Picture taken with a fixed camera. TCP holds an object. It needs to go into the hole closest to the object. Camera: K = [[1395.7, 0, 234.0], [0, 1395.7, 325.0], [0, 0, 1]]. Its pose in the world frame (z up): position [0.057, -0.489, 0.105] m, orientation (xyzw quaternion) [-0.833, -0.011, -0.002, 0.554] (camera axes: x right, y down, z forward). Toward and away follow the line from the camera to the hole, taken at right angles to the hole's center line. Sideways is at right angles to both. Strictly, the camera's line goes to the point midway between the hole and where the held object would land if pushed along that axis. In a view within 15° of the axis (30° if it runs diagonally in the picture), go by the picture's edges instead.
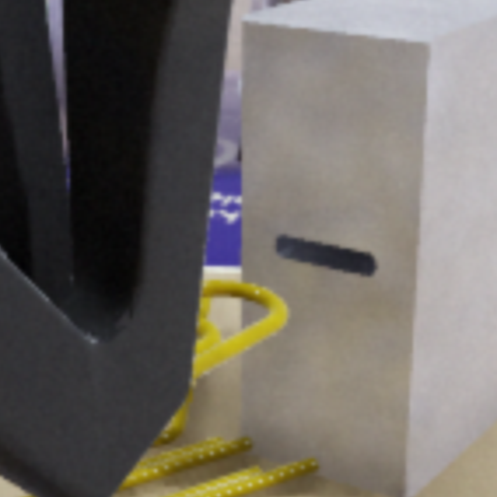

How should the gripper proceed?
Turn the object 5 degrees anticlockwise, as seen from its tail end. Then guide it straight in.
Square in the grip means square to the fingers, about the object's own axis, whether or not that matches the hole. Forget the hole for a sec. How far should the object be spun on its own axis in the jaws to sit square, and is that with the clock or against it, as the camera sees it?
5 degrees against the clock
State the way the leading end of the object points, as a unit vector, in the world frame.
[0.54, 0.84, -0.01]
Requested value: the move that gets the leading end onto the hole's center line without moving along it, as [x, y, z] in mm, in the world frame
[-0.3, 0.2, -0.2]
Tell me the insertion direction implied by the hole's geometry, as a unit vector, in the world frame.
[0.54, 0.84, 0.00]
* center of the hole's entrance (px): [324, 255]
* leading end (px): [260, 291]
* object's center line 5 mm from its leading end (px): [230, 307]
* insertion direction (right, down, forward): [0.55, -0.32, 0.77]
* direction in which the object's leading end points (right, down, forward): [0.55, -0.30, 0.78]
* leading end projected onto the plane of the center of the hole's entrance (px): [327, 254]
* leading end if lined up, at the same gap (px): [257, 292]
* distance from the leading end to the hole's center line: 0.3 mm
